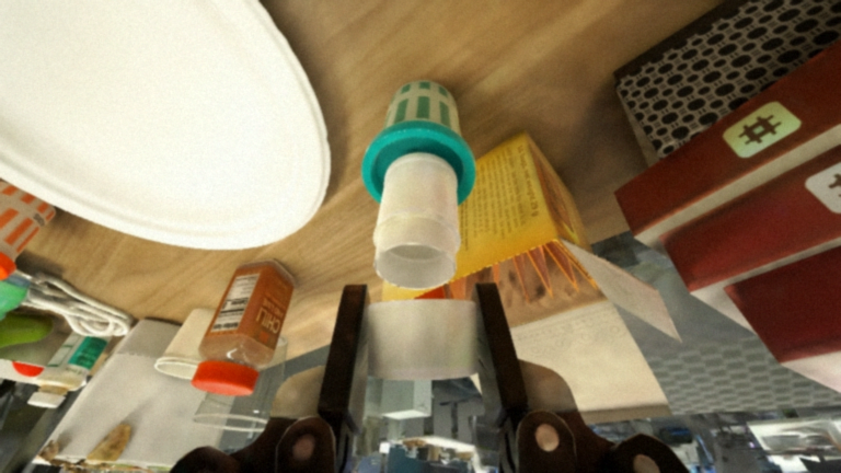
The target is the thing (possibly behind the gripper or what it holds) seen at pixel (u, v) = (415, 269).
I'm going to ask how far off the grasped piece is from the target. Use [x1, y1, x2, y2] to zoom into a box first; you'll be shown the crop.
[310, 170, 570, 430]
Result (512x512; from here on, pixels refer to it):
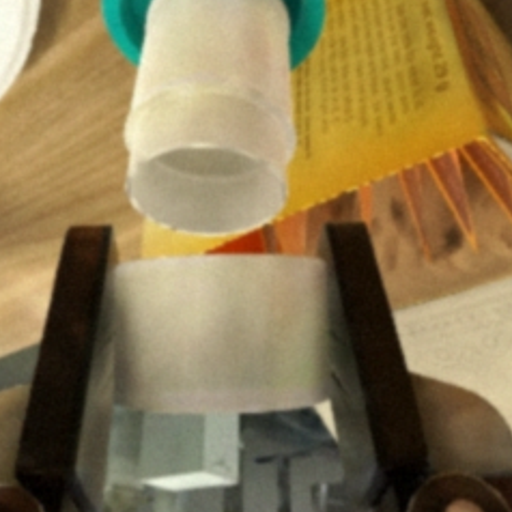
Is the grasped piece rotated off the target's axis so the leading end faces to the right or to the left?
left
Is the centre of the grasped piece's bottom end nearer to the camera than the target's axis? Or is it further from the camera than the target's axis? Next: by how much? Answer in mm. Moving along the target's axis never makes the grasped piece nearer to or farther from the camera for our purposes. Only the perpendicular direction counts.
nearer, 6.9 mm
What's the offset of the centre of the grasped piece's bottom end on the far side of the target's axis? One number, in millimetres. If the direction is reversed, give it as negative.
-6.9
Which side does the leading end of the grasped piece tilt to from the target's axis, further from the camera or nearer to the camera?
nearer
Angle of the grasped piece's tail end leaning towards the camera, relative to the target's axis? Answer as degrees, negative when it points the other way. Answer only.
-22
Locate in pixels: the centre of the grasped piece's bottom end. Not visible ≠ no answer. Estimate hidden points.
[220, 265]
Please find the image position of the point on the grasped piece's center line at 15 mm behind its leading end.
[222, 366]
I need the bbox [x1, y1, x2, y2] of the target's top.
[125, 145, 287, 236]
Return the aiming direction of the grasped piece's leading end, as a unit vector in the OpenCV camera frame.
[-0.02, -0.96, 0.29]
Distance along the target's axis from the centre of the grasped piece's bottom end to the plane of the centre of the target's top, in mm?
17.5 mm
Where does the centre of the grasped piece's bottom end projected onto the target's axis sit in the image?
[201, 283]
